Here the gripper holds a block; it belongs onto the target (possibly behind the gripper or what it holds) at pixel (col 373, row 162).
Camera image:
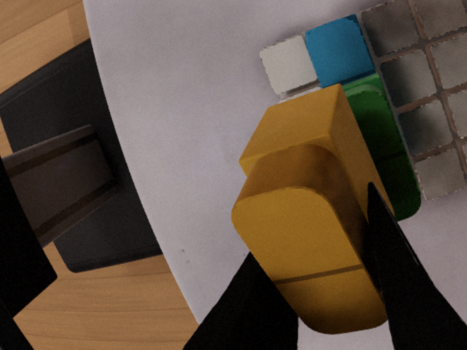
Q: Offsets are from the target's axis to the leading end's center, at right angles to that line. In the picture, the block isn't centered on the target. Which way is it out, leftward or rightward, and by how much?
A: Leftward, 16 mm
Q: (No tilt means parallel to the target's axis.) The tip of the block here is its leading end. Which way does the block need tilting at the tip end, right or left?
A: Left
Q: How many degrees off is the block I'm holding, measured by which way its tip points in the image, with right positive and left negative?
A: 2°
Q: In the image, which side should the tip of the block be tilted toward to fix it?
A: Left
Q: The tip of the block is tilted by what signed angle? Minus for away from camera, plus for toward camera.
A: +15°
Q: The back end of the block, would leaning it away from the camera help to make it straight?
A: No
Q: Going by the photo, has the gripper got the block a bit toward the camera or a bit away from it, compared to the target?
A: A bit toward the camera, 3 mm.
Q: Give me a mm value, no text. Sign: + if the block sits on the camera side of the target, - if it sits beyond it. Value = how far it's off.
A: 3
